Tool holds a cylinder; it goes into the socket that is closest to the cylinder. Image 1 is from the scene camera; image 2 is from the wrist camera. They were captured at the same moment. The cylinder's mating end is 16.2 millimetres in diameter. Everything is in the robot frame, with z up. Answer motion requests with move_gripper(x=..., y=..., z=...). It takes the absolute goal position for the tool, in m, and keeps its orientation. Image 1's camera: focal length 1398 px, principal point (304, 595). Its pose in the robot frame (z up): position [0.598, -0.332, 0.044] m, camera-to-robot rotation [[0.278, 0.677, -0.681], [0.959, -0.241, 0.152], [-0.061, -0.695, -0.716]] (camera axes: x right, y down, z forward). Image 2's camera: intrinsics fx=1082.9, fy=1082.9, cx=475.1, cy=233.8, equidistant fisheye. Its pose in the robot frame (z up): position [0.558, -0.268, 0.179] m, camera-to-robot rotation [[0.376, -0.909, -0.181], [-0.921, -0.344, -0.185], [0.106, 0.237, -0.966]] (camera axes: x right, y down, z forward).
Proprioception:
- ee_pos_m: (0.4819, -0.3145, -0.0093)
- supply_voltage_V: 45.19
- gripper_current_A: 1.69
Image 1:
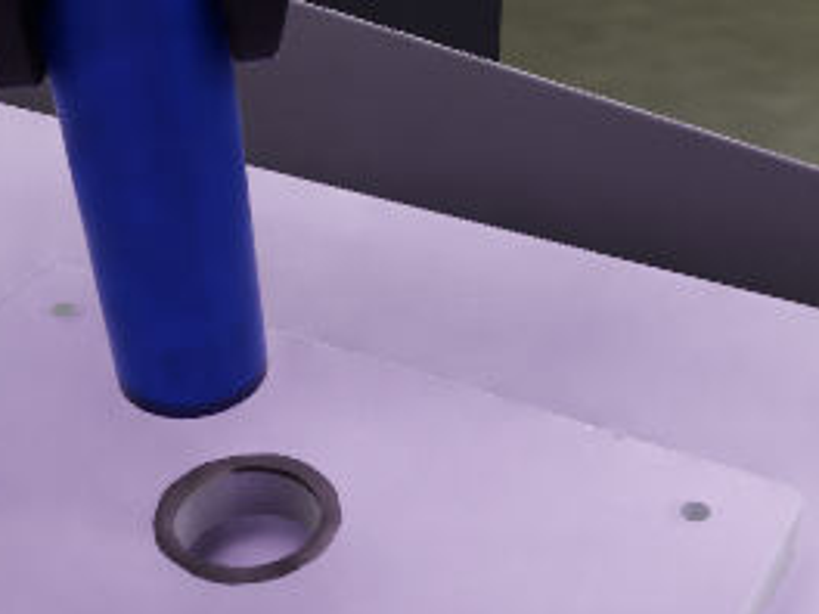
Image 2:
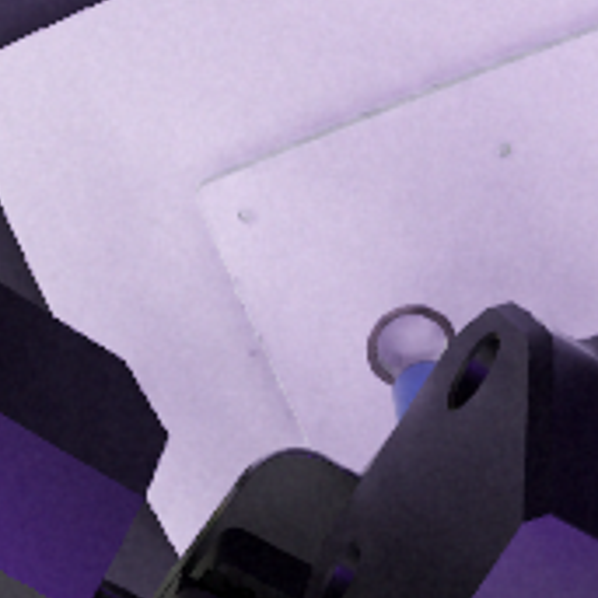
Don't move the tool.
move_gripper(x=0.4819, y=-0.3145, z=-0.0093)

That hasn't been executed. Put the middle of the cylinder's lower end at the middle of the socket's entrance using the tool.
move_gripper(x=0.4844, y=-0.3111, z=-0.0290)
